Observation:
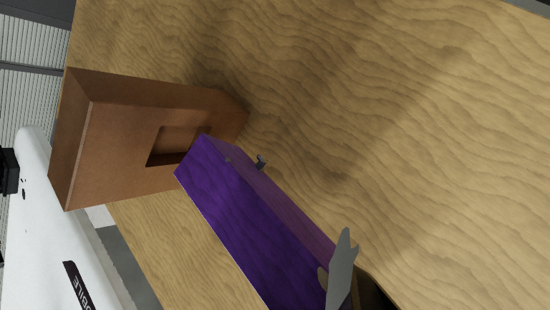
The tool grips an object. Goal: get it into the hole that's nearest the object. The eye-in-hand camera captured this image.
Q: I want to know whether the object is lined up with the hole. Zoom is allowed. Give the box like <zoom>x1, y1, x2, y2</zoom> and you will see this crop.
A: <zoom>130, 0, 440, 310</zoom>
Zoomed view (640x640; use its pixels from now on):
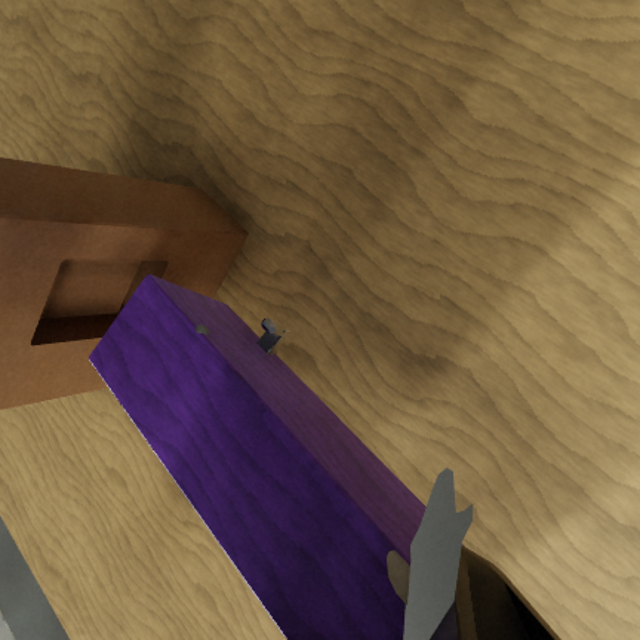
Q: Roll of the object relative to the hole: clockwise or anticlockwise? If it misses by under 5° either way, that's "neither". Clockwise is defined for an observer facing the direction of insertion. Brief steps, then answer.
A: Across its leading end, its midline runs from (133, 366) to (190, 288)
Matched to the hole, that would run from (144, 367) to (179, 286)
So it's rolled about 16° clockwise
Final answer: Clockwise
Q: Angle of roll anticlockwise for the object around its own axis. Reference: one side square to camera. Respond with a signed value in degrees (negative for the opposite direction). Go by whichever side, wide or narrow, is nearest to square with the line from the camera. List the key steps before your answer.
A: Across its leading end, its midline runs from (133, 366) to (190, 288)
Square to the camera, that would run from (121, 360) to (200, 297)
So it's rolled about 23° anticlockwise
Final answer: 23
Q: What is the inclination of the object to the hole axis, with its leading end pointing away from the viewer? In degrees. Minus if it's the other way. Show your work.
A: If it were straight, the object would be seen about 57° from end-on
It's seen about 51° from end-on
Its tail end leans 57 - 51 = 6° toward the viewer, so its leading end points away from the viewer
Final answer: 6
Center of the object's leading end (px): (161, 328)
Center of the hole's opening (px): (103, 301)
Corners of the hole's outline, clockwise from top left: (62, 259), (169, 260), (134, 333), (29, 346)
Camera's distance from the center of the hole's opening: 17.4 cm
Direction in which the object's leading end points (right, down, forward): [-0.63, -0.59, 0.51]
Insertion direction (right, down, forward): [-0.65, -0.64, 0.41]
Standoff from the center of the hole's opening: 19.9 mm
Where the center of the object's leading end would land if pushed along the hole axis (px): (124, 284)
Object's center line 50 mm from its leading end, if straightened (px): (274, 460)
